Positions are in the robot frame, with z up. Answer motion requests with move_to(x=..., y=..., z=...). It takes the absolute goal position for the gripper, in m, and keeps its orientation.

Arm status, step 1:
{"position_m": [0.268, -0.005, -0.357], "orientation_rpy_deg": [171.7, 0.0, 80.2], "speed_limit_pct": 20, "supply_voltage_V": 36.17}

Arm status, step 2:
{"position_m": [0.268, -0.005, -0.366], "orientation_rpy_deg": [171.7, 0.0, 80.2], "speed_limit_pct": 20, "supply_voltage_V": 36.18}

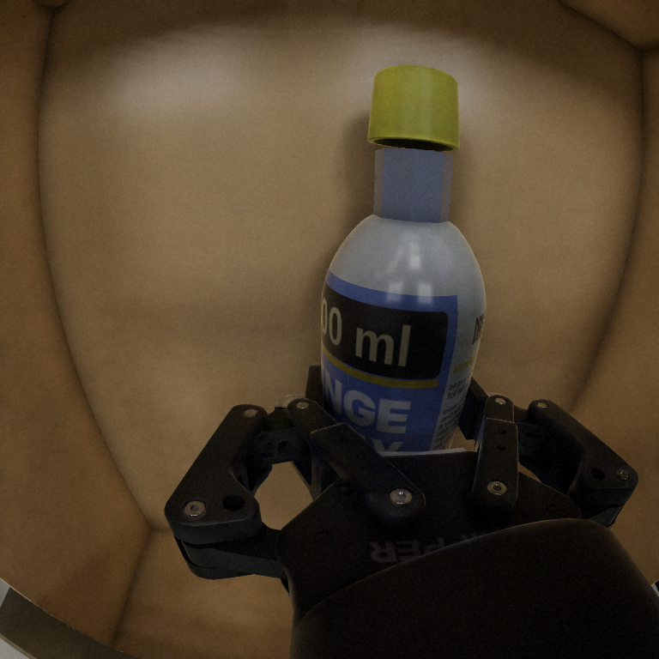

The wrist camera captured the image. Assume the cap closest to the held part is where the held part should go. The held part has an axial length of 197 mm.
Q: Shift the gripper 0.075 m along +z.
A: move_to(x=0.268, y=-0.005, z=-0.291)
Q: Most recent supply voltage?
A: 36.18 V
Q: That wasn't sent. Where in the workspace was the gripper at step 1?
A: [0.268, -0.005, -0.357]
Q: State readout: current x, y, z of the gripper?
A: [0.268, -0.005, -0.366]
